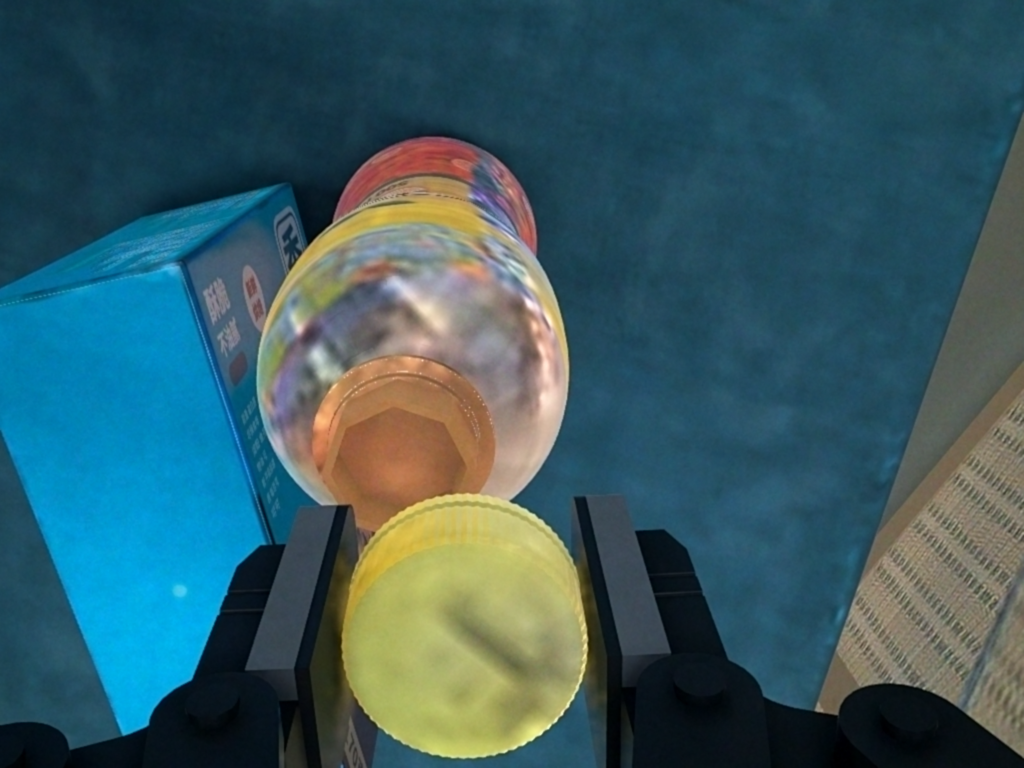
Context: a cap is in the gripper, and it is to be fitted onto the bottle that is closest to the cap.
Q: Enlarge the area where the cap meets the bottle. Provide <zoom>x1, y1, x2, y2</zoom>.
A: <zoom>280, 218, 830, 768</zoom>
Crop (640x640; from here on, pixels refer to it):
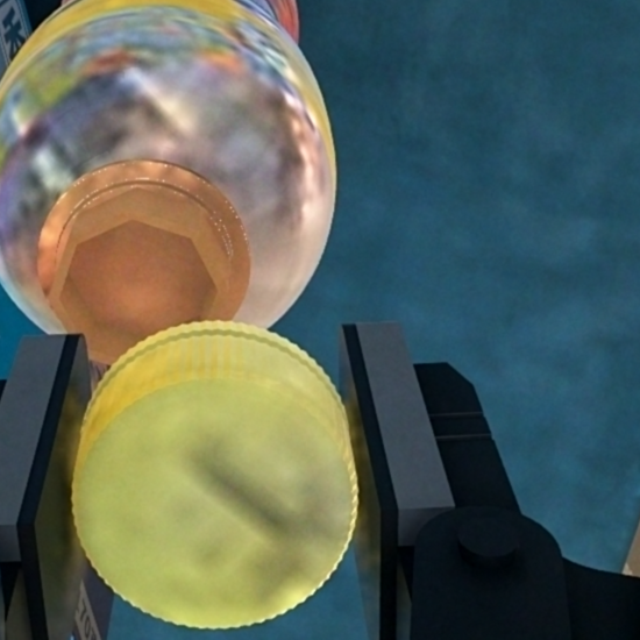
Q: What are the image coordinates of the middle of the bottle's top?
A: [138, 294]
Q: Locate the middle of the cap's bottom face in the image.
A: [216, 445]
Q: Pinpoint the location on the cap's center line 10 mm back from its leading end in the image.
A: [214, 488]
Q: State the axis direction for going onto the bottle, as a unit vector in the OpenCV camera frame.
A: [-0.02, -0.30, 0.95]
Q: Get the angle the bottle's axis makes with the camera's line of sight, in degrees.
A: 23 degrees
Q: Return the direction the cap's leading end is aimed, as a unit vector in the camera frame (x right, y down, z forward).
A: [-0.02, -0.25, 0.97]
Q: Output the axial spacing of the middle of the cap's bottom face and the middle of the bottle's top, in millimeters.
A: 35.4 mm
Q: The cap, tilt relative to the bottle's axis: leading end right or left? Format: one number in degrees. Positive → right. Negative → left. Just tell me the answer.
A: 0
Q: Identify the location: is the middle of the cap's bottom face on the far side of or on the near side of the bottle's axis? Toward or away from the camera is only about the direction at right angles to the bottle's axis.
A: Far side
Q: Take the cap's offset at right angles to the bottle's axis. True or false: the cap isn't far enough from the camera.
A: False
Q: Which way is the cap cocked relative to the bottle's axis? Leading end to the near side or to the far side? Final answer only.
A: Far side
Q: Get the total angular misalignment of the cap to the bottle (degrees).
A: 3 degrees
